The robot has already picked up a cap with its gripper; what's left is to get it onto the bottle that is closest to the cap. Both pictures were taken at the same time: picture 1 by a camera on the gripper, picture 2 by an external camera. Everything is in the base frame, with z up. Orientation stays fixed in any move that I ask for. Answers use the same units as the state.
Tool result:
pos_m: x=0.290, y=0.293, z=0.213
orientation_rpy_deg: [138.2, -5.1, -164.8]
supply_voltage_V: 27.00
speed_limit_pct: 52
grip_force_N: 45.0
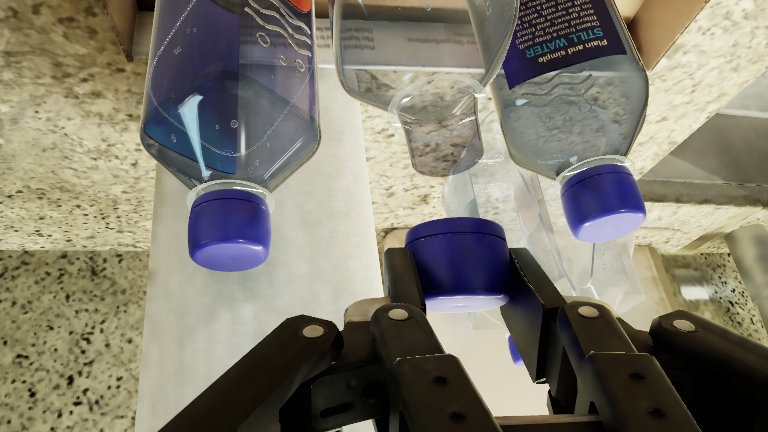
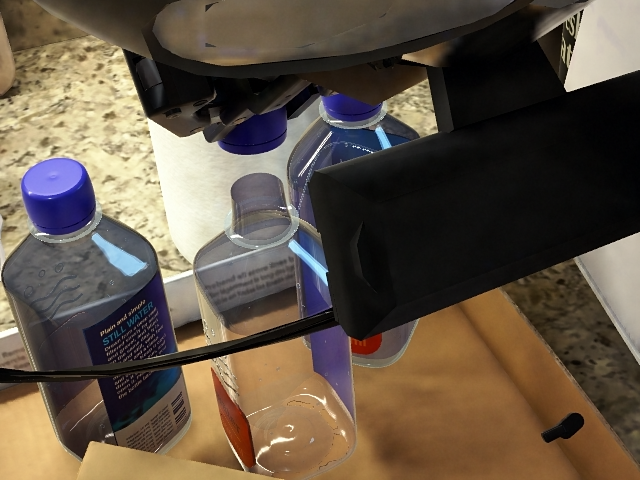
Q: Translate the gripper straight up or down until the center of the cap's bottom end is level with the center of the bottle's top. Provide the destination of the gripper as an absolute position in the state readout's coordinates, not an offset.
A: x=0.290, y=0.293, z=0.188
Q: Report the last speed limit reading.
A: 52%
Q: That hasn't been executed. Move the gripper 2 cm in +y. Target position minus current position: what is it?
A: x=0.000, y=0.020, z=0.000
